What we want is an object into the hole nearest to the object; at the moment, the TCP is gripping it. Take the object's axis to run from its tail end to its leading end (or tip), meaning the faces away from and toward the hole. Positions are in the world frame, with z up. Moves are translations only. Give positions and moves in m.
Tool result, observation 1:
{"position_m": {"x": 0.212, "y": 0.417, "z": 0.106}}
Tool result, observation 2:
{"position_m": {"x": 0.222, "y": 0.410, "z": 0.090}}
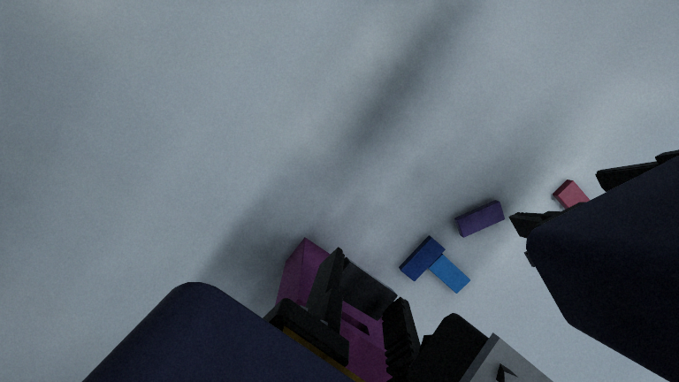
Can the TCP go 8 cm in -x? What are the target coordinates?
{"x": 0.142, "y": 0.410, "z": 0.090}
